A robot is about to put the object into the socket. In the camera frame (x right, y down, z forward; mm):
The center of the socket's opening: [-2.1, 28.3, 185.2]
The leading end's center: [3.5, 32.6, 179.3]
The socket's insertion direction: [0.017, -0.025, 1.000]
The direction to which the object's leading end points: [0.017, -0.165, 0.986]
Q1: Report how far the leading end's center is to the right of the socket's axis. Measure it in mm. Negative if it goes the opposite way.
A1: 6
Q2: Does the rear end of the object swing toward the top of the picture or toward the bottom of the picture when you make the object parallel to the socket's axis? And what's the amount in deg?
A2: 8 degrees up
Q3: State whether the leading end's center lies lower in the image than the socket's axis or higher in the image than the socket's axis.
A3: Lower
